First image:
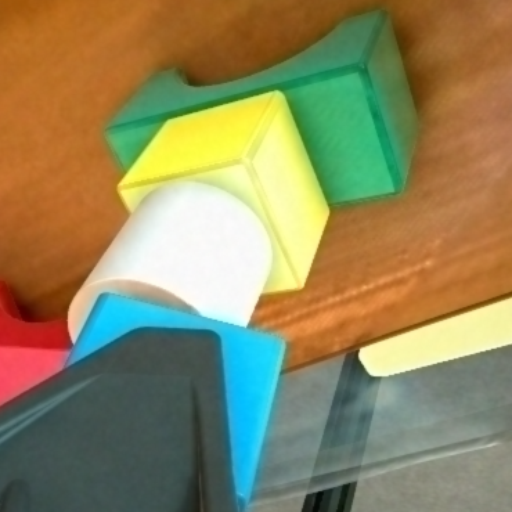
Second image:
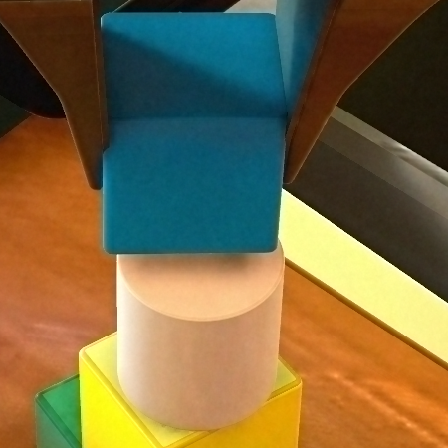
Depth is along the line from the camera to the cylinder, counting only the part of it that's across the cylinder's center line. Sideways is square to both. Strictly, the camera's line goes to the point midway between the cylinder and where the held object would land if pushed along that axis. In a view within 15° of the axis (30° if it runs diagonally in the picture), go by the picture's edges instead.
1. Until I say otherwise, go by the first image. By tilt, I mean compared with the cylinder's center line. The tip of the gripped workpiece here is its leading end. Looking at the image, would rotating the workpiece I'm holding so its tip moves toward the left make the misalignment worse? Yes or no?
Yes
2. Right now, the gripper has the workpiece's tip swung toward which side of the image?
Left
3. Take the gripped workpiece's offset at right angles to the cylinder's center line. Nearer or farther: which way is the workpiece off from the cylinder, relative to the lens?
Nearer
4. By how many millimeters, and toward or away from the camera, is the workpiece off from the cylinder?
4.0 mm toward the camera.
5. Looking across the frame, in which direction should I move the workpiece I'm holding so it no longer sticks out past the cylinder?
To the left.
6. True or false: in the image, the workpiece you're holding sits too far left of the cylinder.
False
